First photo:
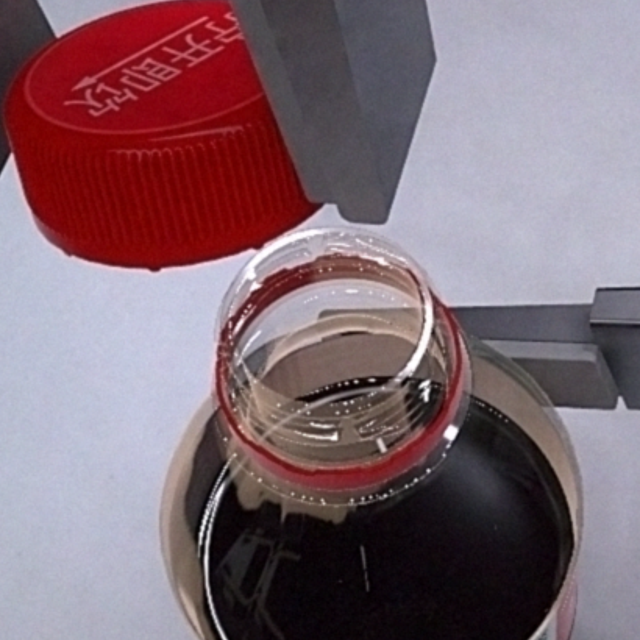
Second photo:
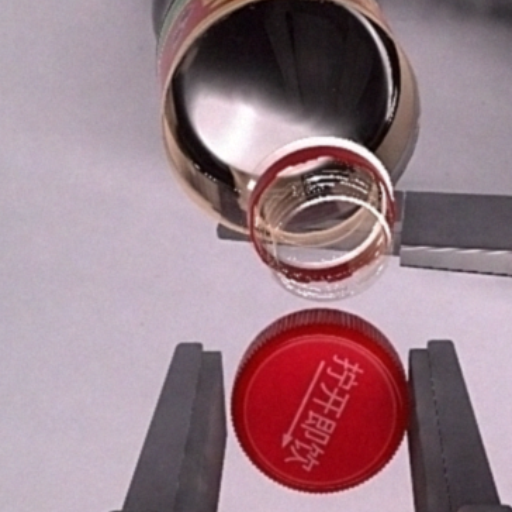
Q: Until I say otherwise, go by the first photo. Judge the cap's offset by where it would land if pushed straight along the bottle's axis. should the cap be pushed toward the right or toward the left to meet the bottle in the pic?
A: toward the right

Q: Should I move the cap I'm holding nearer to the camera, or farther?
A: I should move it farther.

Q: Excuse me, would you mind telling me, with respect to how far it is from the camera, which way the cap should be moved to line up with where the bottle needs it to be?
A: Farther from the camera

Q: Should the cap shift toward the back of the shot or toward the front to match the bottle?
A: Toward the back

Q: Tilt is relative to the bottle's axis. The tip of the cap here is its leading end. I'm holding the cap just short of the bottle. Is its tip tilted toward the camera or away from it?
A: Toward the camera.

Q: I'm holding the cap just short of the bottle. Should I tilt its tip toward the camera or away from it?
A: Away from the camera.
